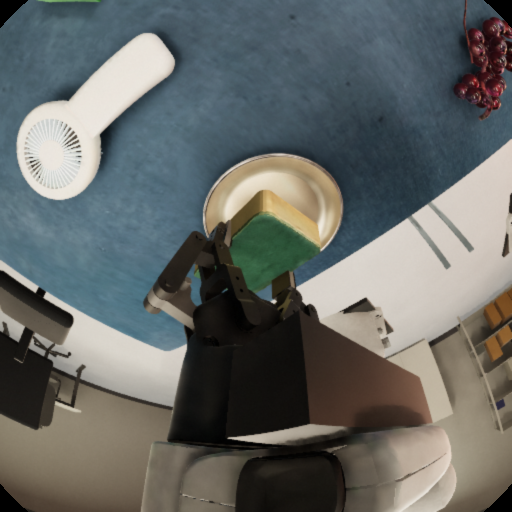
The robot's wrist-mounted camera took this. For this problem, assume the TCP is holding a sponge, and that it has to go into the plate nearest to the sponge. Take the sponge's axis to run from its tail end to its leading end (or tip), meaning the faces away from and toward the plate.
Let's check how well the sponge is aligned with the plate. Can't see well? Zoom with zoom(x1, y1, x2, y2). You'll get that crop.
zoom(120, 80, 410, 370)
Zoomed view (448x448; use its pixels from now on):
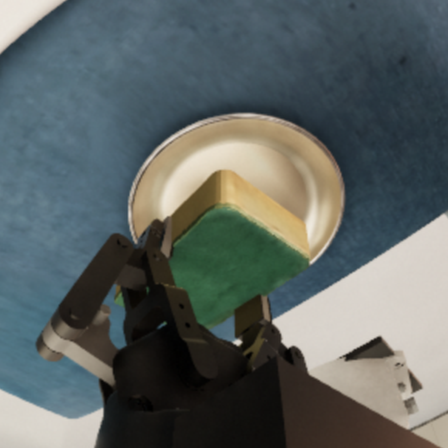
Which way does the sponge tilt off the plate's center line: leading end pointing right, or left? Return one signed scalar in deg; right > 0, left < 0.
6
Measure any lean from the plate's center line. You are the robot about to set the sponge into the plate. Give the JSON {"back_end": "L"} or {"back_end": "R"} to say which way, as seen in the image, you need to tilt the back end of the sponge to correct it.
{"back_end": "R"}
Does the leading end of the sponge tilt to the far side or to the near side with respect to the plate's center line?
Near side
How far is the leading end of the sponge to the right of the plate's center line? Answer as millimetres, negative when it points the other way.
-22.4
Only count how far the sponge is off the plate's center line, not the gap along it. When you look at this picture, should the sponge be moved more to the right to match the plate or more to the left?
right
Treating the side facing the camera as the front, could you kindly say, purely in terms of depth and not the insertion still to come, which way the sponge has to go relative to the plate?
Toward the front
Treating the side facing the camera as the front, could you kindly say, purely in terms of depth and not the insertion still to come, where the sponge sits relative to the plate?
Behind it
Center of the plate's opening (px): (240, 219)
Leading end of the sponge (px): (207, 247)
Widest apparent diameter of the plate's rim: 209 px
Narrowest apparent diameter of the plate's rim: 170 px
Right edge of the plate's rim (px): (341, 205)
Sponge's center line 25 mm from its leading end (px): (206, 280)
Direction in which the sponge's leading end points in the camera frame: [0.02, -0.79, 0.62]
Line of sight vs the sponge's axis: 48°
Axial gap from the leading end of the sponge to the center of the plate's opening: 12.7 mm
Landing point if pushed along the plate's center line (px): (206, 235)
